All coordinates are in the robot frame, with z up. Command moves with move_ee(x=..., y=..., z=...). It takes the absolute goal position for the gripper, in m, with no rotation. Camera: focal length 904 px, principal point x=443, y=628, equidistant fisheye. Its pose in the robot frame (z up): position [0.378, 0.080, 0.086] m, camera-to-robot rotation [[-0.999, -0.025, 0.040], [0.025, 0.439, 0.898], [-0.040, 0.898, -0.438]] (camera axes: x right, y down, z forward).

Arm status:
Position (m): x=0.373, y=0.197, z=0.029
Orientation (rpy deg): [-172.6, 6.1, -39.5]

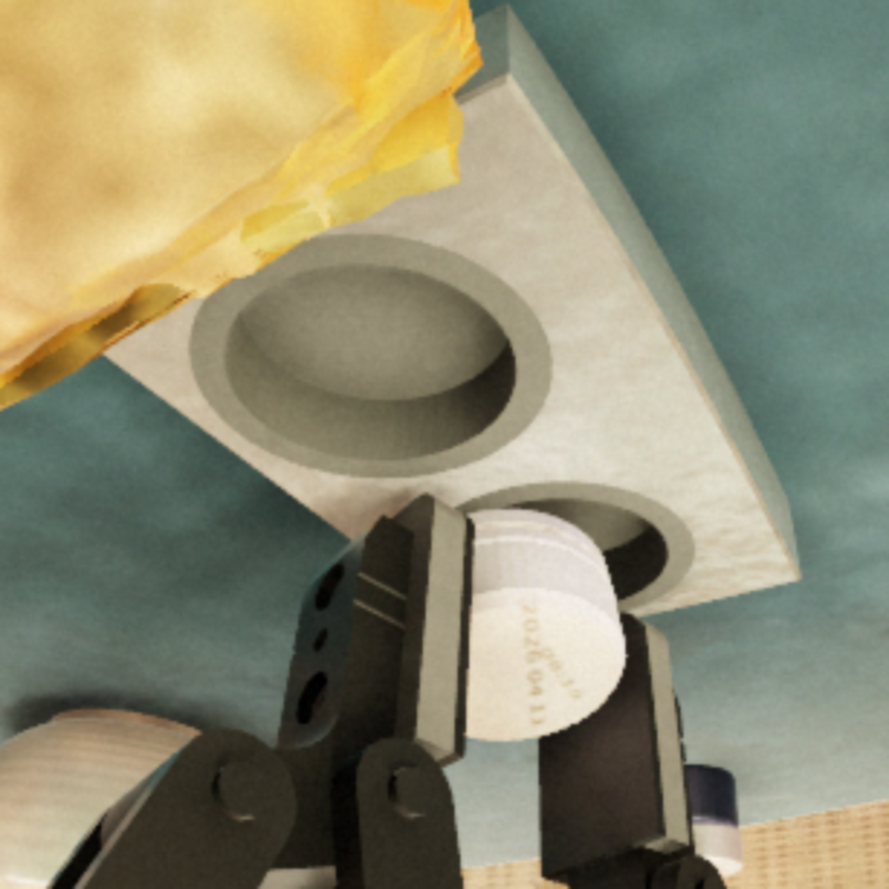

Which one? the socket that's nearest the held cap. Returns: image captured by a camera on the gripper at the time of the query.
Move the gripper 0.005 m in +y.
move_ee(x=0.373, y=0.202, z=0.029)
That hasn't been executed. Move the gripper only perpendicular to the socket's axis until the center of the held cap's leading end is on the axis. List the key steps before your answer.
Now at x=0.373, y=0.197, z=0.029
Move by x=-0.009, y=0.000, z=0.000
x: 0.373 - 0.009 = 0.364
y: 0.197 + 0.000 = 0.197
z: 0.029 + 0.000 = 0.029
Final answer: move_ee(x=0.364, y=0.197, z=0.029)
